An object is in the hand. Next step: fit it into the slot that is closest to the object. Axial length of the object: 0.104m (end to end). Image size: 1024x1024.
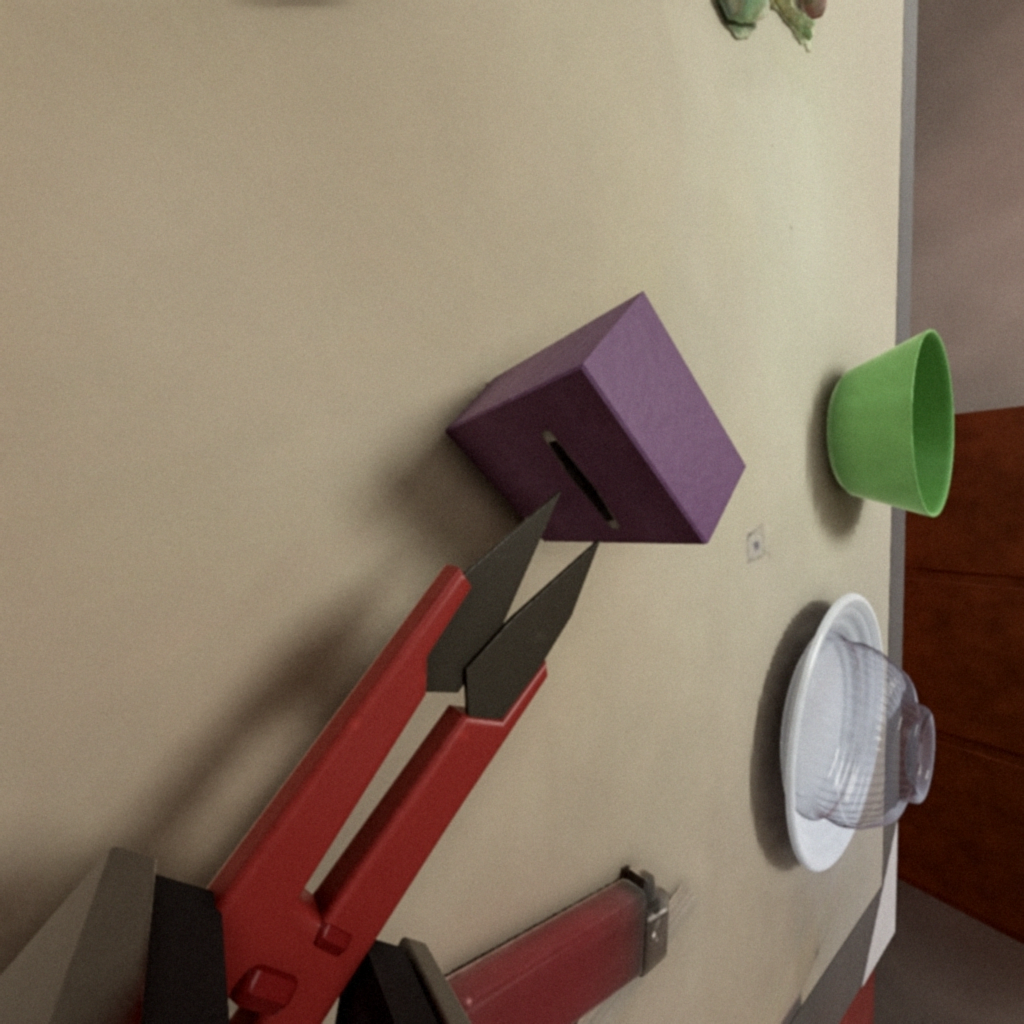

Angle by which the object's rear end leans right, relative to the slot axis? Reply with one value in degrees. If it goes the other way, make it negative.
-1
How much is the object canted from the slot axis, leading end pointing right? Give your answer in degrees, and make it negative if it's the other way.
1
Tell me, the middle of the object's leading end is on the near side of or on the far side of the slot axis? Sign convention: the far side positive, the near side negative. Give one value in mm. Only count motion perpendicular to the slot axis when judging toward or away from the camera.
-3.5
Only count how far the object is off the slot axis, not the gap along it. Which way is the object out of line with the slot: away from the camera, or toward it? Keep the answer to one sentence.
It is out of line toward the camera.
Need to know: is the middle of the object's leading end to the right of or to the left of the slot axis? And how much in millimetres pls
2.9 mm right
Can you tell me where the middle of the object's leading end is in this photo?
(580, 515)
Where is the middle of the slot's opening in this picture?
(583, 482)
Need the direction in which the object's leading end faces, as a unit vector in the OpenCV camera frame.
[0.56, -0.72, 0.41]
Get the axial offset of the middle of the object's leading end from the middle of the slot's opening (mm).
8.1
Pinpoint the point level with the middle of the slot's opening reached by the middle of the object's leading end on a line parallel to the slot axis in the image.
(602, 482)
